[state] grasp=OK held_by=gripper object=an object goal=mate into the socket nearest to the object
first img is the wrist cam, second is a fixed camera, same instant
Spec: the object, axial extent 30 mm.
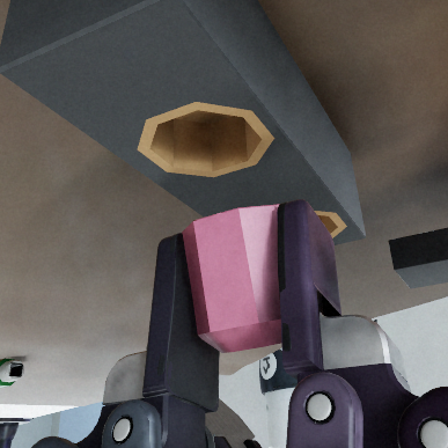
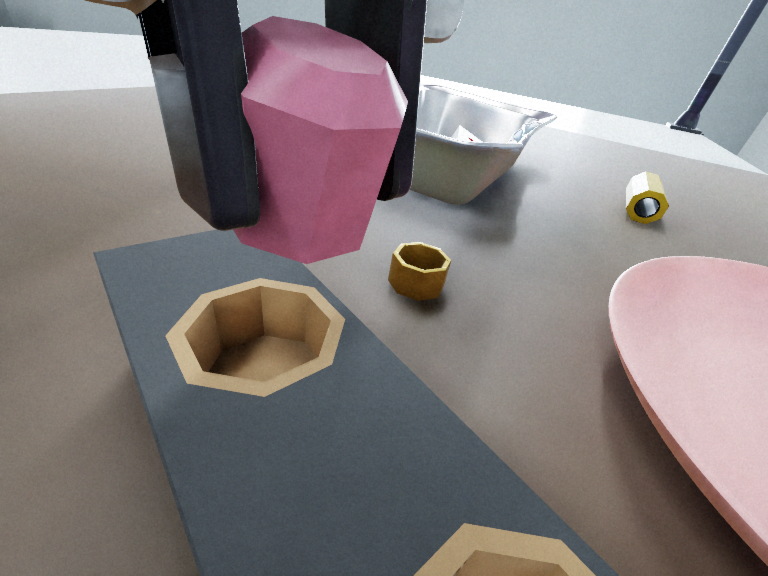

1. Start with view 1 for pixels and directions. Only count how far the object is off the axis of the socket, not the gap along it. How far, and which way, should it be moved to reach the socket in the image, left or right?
8.4 mm left
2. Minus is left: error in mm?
8.4 mm
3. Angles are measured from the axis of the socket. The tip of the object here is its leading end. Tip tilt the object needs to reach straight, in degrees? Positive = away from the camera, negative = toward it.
+12.6°
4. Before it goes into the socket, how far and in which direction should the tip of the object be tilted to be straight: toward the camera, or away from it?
12.6° away from the camera
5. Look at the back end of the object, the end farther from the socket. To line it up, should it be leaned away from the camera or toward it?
Toward it
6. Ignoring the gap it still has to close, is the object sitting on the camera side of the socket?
Yes
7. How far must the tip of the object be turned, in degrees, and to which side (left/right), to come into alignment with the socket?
6.8 degrees, right
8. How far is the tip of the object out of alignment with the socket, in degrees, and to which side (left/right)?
6.8 degrees, left
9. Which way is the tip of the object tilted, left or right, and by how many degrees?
Left, 6.8 degrees
